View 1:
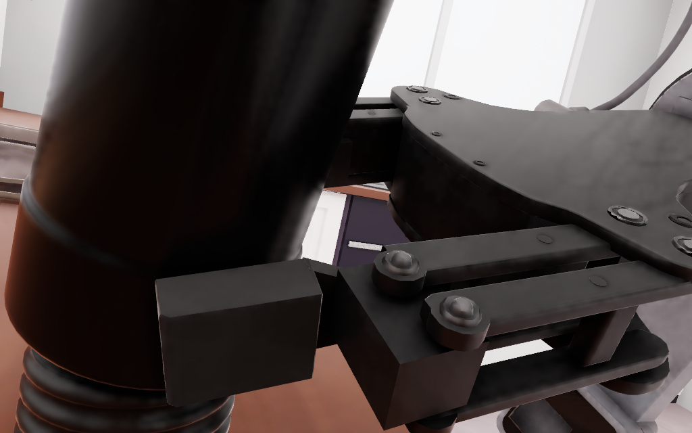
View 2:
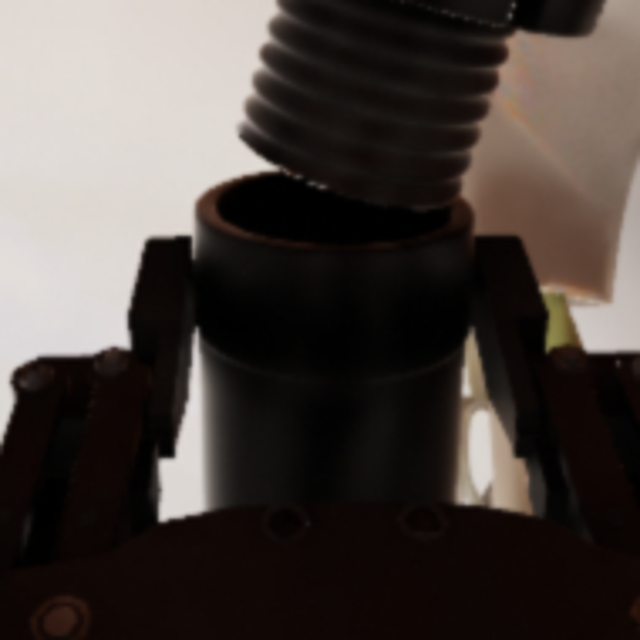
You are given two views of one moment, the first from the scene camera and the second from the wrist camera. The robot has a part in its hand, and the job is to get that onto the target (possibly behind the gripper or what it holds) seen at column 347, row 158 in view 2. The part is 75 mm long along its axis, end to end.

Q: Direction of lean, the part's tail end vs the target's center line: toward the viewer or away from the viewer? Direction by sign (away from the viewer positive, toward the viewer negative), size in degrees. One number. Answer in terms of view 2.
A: 0
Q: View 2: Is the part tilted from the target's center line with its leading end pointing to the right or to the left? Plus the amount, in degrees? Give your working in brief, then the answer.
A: Leading end at (333, 203)
30 mm back along its center line: (330, 385)
If it were straight, that would be at (278, 374)
The difference has a component of 53.0 px to the right
At about 6.33 px/mm, that's 53.0 / 6.33 = 8.4 mm
Its tail end leans asin(8.4 / 30) = 16° that way, so its leading end points to the left
Final answer: Left, 16 deg
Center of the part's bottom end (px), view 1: (152, 299)
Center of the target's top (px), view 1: (144, 340)
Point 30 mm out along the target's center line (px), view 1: (172, 175)
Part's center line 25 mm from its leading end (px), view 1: (189, 172)
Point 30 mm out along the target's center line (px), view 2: (291, 332)
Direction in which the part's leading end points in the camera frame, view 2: [0.01, -0.99, -0.16]
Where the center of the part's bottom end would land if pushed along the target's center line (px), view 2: (347, 159)
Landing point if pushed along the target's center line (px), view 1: (145, 340)
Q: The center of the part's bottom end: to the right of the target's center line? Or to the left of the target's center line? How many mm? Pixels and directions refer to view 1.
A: Right, 0.1 mm
